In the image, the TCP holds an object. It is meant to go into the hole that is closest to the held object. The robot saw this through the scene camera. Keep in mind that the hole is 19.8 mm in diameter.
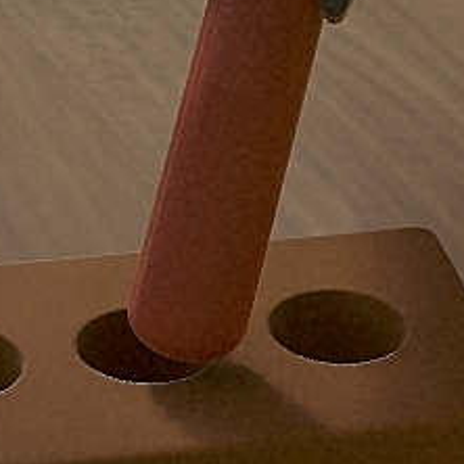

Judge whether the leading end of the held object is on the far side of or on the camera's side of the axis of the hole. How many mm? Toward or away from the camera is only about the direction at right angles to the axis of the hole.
camera's side, 5.6 mm

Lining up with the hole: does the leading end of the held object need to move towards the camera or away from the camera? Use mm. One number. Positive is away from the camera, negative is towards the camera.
5.6

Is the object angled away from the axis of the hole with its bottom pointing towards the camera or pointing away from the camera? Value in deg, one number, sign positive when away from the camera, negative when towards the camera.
1
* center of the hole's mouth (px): (147, 344)
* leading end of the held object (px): (179, 347)
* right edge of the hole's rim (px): (219, 347)
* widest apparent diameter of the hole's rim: 141 px
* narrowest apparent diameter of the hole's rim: 75 px
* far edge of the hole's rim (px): (149, 307)
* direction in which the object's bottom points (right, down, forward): [-0.24, 0.83, 0.50]
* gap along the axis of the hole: 3.4 mm
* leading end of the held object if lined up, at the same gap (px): (148, 324)
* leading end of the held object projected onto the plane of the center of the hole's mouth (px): (178, 367)
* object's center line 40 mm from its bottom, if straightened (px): (190, 91)
